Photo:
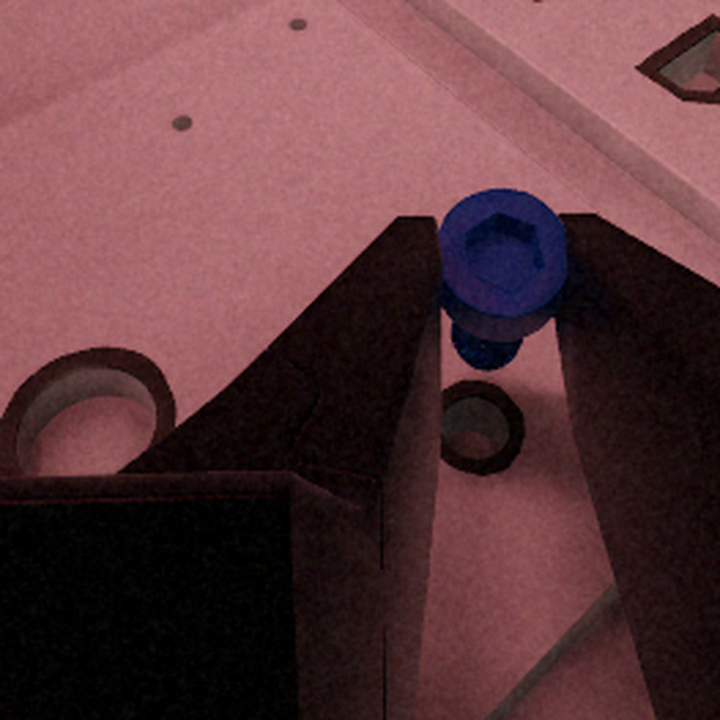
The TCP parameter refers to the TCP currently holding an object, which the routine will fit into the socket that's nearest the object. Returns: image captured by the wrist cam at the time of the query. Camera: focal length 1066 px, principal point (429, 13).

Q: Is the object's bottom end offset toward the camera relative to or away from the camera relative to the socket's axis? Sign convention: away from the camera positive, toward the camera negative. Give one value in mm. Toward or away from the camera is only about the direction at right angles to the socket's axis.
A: 0.5
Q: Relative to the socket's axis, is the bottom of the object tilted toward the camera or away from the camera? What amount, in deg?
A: Away, 17°
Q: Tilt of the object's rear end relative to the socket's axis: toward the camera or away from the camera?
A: Toward
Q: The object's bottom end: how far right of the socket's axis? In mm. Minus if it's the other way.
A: -0.5
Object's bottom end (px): (485, 335)
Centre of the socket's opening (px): (475, 425)
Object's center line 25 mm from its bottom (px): (501, 262)
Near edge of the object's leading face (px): (479, 371)
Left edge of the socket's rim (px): (441, 418)
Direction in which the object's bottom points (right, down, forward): [-0.02, 0.54, 0.84]
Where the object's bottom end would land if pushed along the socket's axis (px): (472, 421)
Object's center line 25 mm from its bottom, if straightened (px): (508, 197)
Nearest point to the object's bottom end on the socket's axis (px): (489, 339)
